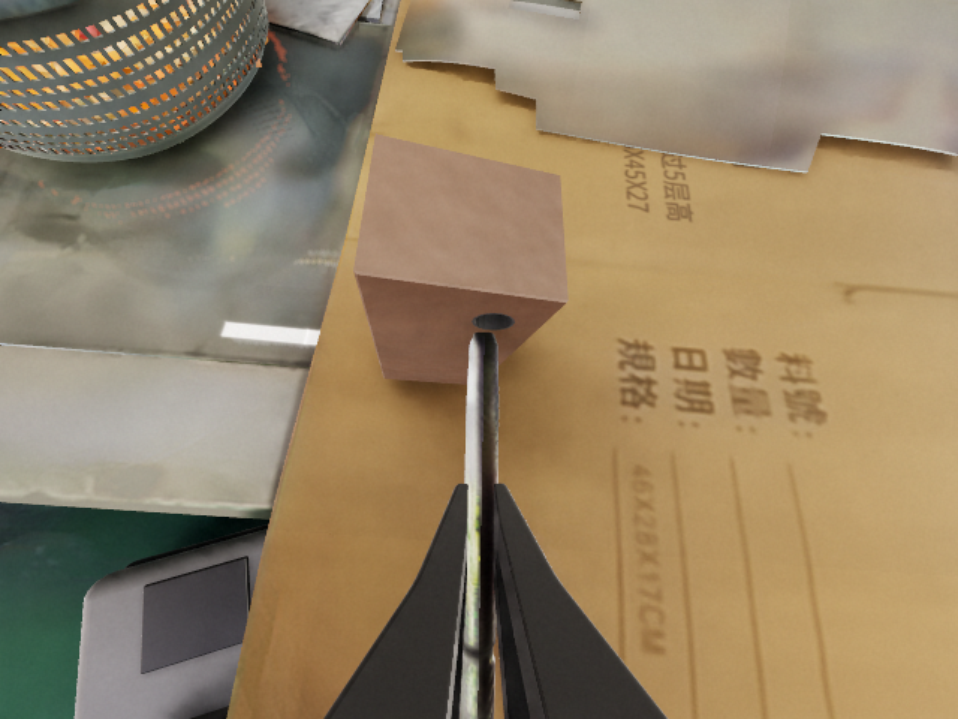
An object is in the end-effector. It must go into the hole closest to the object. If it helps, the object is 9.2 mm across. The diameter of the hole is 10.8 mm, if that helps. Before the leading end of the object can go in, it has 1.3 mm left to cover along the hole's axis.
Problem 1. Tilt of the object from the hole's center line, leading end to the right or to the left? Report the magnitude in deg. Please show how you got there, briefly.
Leading end at (484, 332)
50 mm back along its center line: (480, 509)
If it were straight, that would be at (479, 520)
The difference has a component of 0.2 px to the right
At about 3.81 px/mm, that's 0.2 / 3.81 = 0.1 mm
Its back end leans asin(0.1 / 50) = 0° that way
=> 0 deg
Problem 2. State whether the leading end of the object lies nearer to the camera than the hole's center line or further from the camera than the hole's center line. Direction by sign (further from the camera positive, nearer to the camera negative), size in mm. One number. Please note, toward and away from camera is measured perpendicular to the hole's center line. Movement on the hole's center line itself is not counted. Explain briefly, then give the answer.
Leading end at (484, 332), hole at (493, 322)
Gap along the axis ≈ 1.3 mm
Pushed straight in, it lands at (484, 328)
Its miss has a component of 5.9 px further from the camera
Scale that way ≈ 1.37 px/mm
Offset = 5.9 / 1.37 = 4.3 mm
=> 4.3
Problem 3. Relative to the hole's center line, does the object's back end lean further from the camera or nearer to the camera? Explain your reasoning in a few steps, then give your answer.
If it were straight, the object would be seen about 68° from end-on
It's seen about 79° from end-on
Its back end leans 79 - 68 = 11° further from the camera, so its leading end points nearer to the camera
=> further
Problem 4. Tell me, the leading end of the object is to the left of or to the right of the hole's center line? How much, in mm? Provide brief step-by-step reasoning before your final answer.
Leading end at (484, 332), hole at (493, 322)
Gap along the axis ≈ 1.3 mm
Pushed straight in, it lands at (484, 328)
Its miss has a component of 9.2 px to the left
Scale that way ≈ 3.47 px/mm
Offset = 9.2 / 3.47 = 2.7 mm
=> 2.7 mm left
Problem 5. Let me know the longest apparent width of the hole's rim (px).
39
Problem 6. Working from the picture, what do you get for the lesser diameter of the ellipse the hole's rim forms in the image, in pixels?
16
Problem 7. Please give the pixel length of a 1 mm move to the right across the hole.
3.6
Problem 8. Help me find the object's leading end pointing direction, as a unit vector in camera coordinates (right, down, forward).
[0.02, -0.99, 0.10]
